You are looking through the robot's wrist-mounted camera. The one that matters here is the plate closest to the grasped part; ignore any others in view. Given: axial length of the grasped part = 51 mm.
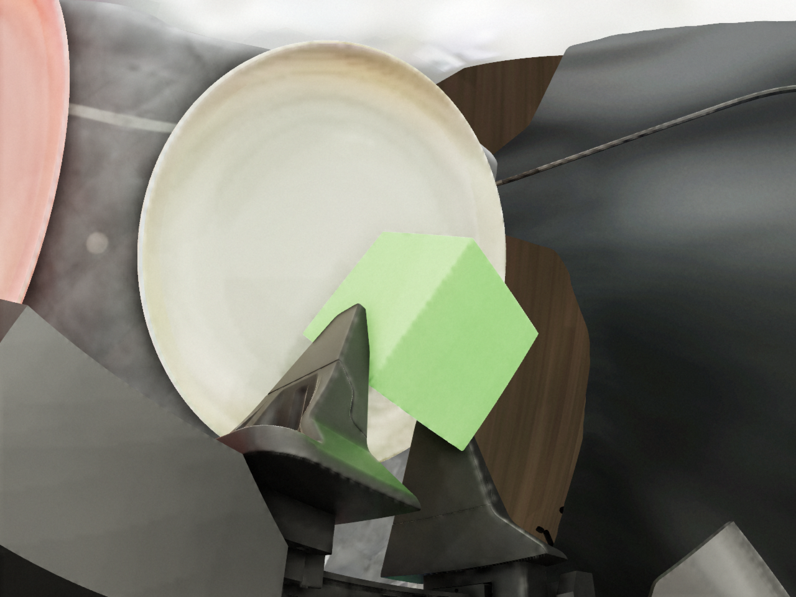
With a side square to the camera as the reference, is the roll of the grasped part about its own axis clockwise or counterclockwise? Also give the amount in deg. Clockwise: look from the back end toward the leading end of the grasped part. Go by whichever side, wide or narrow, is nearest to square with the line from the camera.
17° clockwise

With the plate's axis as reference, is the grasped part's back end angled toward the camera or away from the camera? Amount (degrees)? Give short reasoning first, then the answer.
Leading end at (384, 318)
50 mm back along its center line: (470, 354)
If it were straight, that would be at (486, 338)
The difference has a component of 12.1 px toward the camera
At about 1.93 px/mm, that's 12.1 / 1.93 = 6.3 mm
Its back end leans asin(6.3 / 50) = 7° that way, so its leading end points away from the camera
=> 7° toward

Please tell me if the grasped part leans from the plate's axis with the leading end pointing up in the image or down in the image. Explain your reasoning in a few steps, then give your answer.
Leading end at (384, 318)
50 mm back along its center line: (470, 354)
If it were straight, that would be at (486, 338)
The difference has a component of 16.0 px down in the image
At about 3.24 px/mm, that's 16.0 / 3.24 = 4.9 mm
Its back end leans asin(4.9 / 50) = 6° that way, so its leading end points up in the image
=> up

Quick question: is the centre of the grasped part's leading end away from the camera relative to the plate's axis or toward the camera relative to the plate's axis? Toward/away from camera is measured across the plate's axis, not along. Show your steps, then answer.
Leading end at (384, 318), plate at (380, 256)
Gap along the axis ≈ 13.3 mm
Pushed straight in, it lands at (364, 314)
Its miss has a component of 10.4 px toward the camera
Scale that way ≈ 1.84 px/mm
Offset = 10.4 / 1.84 = 5.7 mm
=> toward

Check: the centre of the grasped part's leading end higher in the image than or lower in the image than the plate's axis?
lower

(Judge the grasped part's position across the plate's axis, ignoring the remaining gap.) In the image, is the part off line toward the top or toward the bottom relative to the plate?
Toward the bottom

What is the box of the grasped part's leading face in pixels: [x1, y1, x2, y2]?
[301, 230, 450, 397]

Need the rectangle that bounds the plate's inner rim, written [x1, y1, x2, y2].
[144, 44, 504, 468]

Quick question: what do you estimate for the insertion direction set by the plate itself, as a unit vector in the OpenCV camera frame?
[-0.66, -0.08, 0.74]

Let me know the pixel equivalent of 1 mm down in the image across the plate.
2.3

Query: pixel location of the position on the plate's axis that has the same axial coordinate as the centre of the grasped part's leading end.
(400, 256)
